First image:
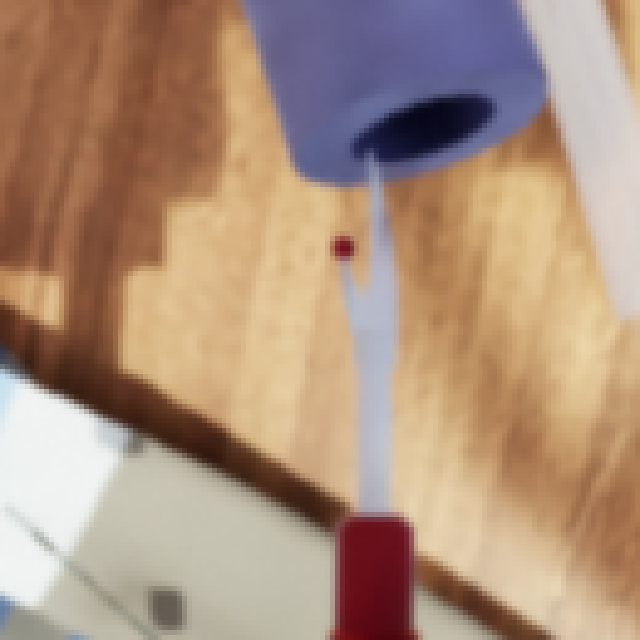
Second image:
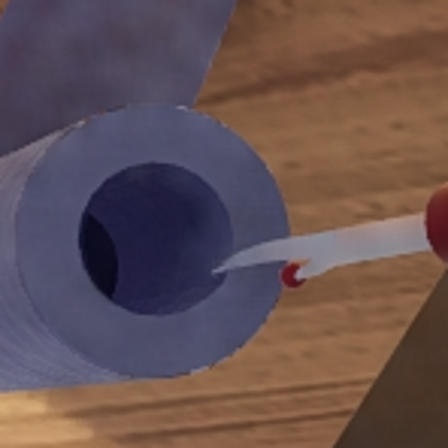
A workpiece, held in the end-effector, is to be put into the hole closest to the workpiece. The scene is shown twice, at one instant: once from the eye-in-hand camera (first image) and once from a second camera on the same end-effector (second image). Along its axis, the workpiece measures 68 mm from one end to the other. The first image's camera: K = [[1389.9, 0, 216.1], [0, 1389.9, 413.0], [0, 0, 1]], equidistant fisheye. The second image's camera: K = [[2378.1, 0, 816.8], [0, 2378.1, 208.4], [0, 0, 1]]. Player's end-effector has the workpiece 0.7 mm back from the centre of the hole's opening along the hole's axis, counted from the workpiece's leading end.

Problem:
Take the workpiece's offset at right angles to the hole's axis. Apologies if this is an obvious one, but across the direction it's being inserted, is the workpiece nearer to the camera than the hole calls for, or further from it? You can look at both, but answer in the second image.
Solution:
further

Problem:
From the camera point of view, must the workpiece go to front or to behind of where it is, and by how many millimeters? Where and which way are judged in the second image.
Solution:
To front, 3.1 mm

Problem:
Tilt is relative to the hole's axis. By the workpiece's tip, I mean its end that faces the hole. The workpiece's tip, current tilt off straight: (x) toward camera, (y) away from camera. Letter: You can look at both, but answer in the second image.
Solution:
x

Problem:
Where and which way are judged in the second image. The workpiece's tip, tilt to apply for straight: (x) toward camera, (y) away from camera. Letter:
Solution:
y

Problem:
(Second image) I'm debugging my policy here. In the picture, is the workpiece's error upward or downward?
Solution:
Downward

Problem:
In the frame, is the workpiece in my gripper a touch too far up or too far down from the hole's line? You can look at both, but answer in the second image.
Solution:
down
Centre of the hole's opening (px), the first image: (422, 130)
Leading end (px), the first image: (371, 151)
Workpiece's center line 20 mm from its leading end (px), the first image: (376, 413)
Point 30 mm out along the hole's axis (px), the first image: (541, 503)
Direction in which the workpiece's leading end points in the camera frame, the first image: [-0.01, -1.00, 0.01]
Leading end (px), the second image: (210, 268)
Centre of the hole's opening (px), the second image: (158, 239)
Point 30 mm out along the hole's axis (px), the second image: (287, 205)
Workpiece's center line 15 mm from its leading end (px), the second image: (333, 246)
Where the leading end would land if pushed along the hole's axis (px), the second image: (207, 269)
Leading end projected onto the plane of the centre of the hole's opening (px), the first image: (369, 142)
